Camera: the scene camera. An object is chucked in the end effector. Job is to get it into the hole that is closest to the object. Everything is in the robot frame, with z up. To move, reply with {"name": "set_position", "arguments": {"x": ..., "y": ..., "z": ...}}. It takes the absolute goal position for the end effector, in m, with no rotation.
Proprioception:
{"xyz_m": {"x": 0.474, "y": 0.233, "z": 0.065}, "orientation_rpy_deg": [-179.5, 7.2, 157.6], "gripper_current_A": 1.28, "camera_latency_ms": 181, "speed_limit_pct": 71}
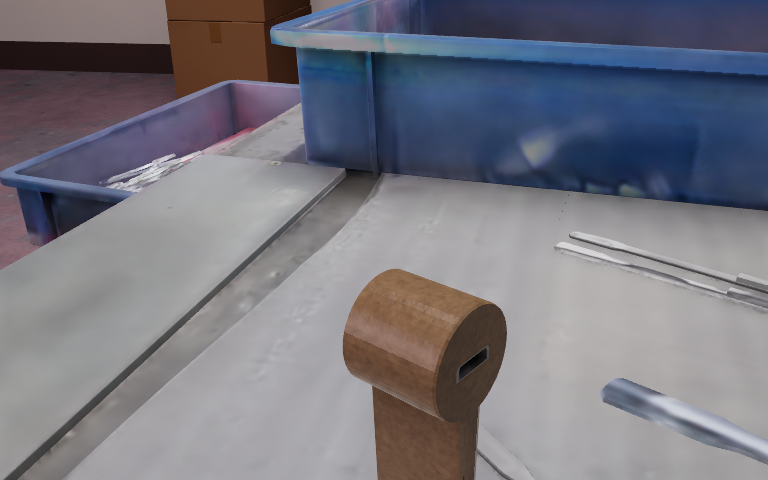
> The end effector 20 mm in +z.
{"name": "set_position", "arguments": {"x": 0.474, "y": 0.233, "z": 0.085}}
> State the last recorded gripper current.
1.28 A
